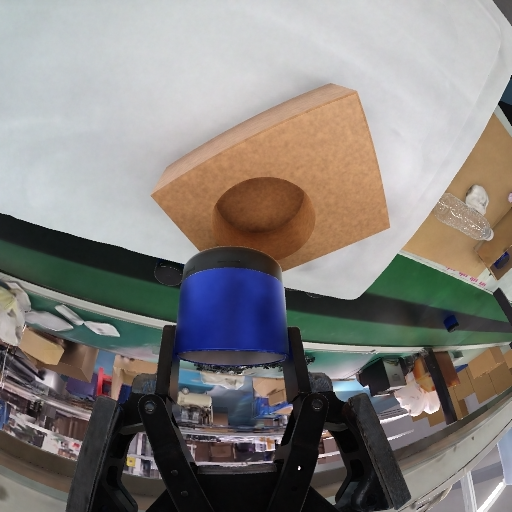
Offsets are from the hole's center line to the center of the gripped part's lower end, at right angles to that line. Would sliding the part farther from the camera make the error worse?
Yes
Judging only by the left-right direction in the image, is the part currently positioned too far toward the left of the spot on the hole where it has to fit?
Yes
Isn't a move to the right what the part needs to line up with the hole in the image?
Yes
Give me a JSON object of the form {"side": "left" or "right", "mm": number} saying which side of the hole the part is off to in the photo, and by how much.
{"side": "left", "mm": 19.8}
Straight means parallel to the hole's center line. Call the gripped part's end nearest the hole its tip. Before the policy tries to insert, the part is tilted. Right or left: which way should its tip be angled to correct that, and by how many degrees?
Left, 2 degrees
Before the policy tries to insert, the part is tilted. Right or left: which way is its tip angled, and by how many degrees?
Right, 2 degrees
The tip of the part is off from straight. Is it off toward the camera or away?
toward
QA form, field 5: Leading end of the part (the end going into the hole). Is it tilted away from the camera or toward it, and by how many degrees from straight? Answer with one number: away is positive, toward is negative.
-15°
